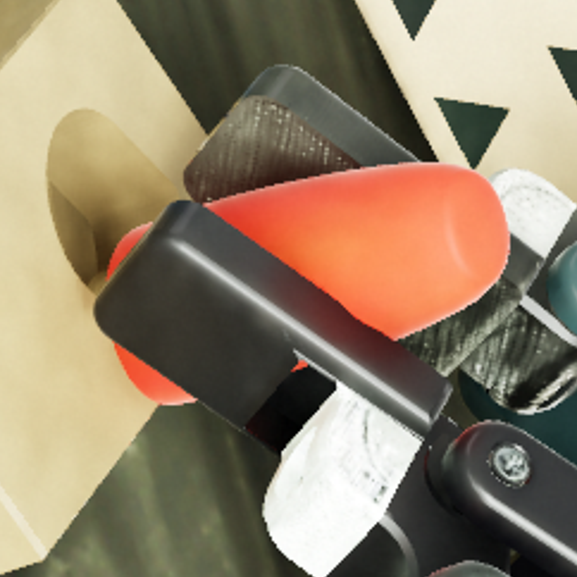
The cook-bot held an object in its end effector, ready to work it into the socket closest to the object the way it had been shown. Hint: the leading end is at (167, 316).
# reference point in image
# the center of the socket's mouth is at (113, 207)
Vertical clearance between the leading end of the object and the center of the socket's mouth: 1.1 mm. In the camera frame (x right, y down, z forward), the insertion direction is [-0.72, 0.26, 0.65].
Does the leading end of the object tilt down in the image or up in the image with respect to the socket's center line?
Up
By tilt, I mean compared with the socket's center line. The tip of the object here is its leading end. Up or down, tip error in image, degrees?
Up 2°
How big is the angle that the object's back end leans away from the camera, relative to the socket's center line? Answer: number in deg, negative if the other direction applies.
-5
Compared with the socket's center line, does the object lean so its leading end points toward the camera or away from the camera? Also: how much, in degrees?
Away, 5°
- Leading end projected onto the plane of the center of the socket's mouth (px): (160, 319)
